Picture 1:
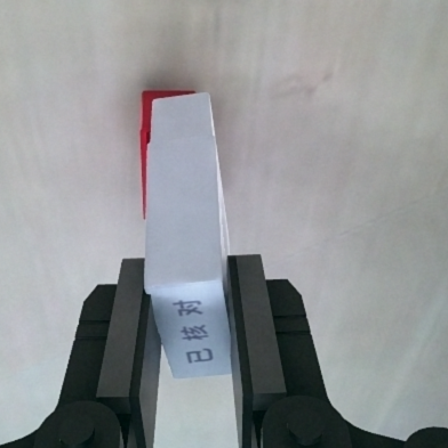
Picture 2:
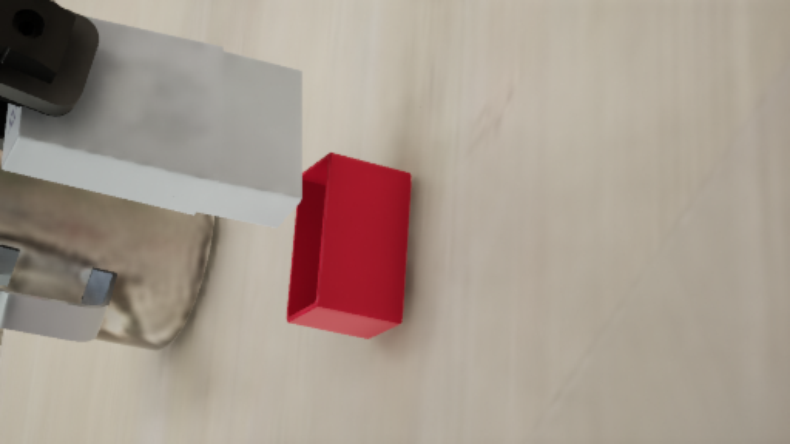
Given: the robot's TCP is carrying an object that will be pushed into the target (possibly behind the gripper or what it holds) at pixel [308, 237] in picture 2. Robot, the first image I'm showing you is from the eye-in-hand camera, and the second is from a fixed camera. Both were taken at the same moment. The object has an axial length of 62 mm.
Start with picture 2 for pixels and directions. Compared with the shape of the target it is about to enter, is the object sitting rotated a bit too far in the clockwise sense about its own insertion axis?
No
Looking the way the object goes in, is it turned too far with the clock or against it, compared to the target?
Against it
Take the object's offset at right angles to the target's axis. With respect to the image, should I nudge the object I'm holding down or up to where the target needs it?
down
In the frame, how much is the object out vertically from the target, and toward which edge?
18.6 mm, toward the top edge
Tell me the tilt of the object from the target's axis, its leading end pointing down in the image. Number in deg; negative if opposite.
-2
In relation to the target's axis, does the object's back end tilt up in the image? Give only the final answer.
No
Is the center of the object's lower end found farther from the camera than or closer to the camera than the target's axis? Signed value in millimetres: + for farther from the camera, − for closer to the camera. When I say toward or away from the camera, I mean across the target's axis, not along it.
+2.0
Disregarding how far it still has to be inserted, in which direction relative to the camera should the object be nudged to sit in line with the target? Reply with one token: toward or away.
toward
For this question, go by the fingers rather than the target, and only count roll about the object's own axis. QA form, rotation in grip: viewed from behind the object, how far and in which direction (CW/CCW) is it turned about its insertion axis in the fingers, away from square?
6° CCW
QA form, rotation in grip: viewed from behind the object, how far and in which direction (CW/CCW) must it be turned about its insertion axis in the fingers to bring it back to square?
6° CW
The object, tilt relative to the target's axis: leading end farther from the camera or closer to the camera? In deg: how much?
1 deg closer
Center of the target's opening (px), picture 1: (170, 178)
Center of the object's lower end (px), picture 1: (189, 148)
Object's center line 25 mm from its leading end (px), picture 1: (191, 209)
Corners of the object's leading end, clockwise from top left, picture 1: (151, 99), (209, 91), (222, 190), (173, 196)
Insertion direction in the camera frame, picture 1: [-0.04, -0.70, 0.72]
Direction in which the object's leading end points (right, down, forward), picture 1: [-0.02, -0.71, 0.70]
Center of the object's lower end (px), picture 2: (289, 148)
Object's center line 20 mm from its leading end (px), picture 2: (205, 129)
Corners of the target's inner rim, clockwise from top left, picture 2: (300, 176), (328, 155), (316, 302), (287, 318)
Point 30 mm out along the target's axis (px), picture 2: (184, 208)
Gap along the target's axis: 8.9 mm
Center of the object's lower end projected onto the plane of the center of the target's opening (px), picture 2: (324, 158)
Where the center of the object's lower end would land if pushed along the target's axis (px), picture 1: (188, 130)
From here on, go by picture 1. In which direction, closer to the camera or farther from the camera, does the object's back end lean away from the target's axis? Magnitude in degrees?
1 deg farther
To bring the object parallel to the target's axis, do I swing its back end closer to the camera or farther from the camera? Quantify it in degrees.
1 deg closer
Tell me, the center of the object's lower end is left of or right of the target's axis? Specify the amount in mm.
6.1 mm right
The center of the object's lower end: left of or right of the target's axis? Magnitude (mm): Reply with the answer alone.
6.1 mm right
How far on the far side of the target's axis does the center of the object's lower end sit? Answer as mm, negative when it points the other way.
-17.6
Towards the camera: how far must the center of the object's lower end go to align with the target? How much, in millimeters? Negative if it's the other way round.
-17.6
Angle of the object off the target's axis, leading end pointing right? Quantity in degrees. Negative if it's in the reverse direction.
+1
